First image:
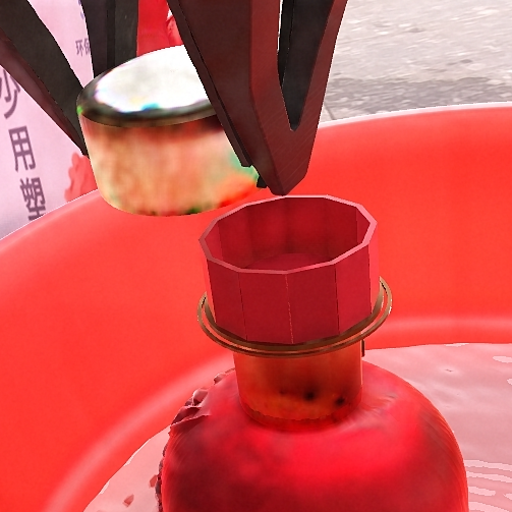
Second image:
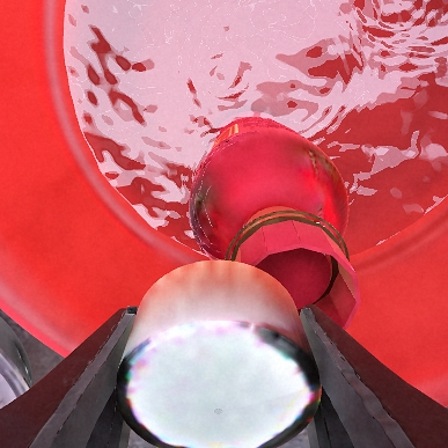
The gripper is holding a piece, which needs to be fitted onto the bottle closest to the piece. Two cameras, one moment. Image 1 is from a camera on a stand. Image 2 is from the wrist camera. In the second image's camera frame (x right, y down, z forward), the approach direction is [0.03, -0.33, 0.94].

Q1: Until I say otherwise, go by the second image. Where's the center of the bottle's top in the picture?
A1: (296, 301)

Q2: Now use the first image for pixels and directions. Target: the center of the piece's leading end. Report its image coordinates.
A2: (190, 169)

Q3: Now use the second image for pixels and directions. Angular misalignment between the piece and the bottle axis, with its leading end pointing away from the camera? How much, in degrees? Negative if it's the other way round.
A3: -5

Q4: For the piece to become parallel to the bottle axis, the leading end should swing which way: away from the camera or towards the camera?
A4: away

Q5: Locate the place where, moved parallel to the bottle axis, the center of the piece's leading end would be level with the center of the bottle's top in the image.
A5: (218, 298)

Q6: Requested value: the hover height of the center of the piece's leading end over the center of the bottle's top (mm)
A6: 12.5

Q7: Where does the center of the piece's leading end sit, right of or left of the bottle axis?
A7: left

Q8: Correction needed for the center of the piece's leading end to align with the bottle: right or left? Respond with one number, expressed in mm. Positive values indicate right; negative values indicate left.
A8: +24.5

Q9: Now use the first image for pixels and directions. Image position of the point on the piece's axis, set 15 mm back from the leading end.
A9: (180, 110)

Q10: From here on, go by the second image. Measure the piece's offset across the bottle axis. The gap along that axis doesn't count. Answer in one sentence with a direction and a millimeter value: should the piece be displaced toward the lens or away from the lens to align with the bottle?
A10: It should be displaced 4.0 mm away from the lens.

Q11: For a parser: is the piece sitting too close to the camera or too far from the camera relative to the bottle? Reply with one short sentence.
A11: It is too close to the camera.

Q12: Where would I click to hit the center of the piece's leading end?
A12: (217, 325)

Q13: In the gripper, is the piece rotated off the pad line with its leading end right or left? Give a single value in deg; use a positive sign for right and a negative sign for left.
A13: 0

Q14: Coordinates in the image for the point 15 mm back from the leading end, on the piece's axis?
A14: (217, 372)

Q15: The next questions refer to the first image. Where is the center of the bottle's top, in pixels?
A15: (285, 231)

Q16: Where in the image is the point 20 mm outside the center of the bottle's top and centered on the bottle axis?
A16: (278, 148)

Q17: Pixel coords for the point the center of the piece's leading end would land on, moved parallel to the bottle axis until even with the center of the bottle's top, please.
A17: (197, 216)

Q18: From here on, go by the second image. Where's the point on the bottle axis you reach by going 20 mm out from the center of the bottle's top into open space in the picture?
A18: (311, 348)

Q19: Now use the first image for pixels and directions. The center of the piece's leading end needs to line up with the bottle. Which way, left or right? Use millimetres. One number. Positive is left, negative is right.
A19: -20.1
